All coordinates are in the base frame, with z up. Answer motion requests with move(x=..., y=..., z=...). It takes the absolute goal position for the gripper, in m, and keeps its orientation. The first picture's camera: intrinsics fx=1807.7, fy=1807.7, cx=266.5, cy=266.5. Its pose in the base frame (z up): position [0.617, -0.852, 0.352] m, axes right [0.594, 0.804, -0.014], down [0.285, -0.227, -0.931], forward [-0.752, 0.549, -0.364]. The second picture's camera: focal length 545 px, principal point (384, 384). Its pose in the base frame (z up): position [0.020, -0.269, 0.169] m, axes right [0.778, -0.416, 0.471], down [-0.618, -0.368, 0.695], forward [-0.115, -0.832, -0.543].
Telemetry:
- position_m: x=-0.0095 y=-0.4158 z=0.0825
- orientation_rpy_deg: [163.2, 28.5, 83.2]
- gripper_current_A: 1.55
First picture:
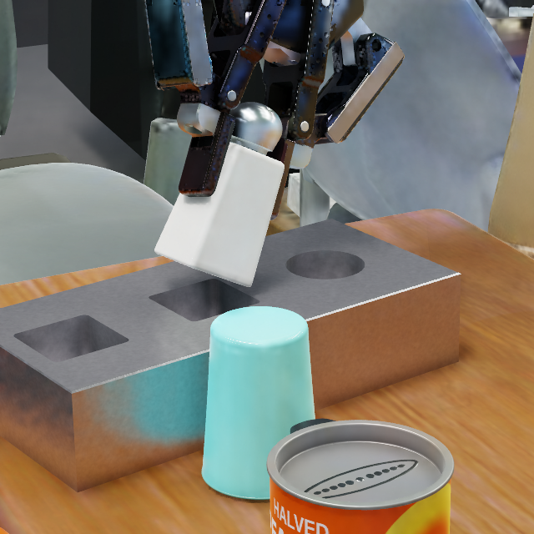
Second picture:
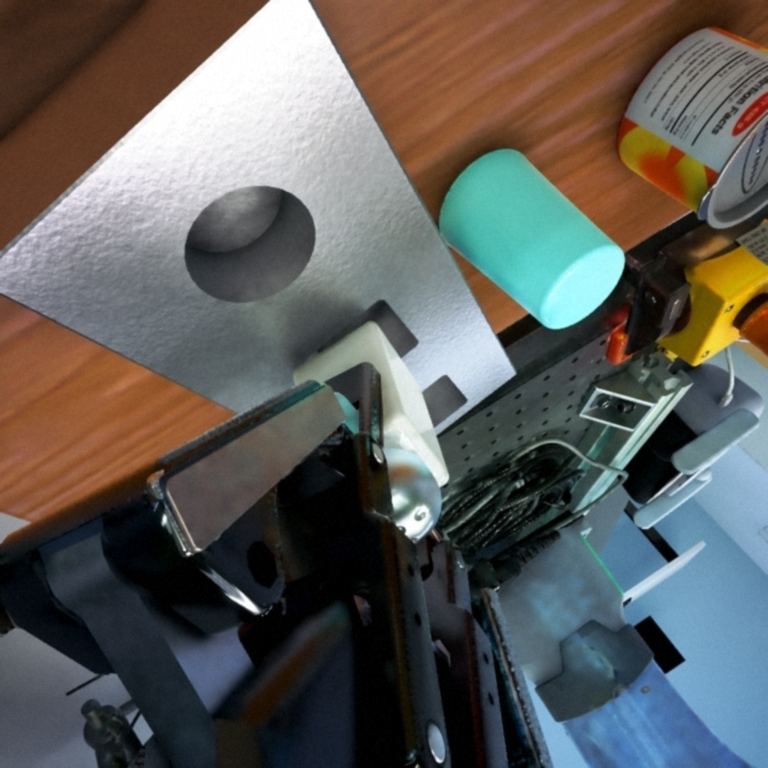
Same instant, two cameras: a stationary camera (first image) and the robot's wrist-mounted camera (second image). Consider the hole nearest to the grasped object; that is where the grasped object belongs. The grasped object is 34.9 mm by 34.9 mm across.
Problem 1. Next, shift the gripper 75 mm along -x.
move(x=-0.0845, y=-0.4158, z=0.0825)

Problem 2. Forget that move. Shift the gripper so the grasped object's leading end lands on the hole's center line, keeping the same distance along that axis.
move(x=-0.0023, y=-0.4198, z=0.0825)
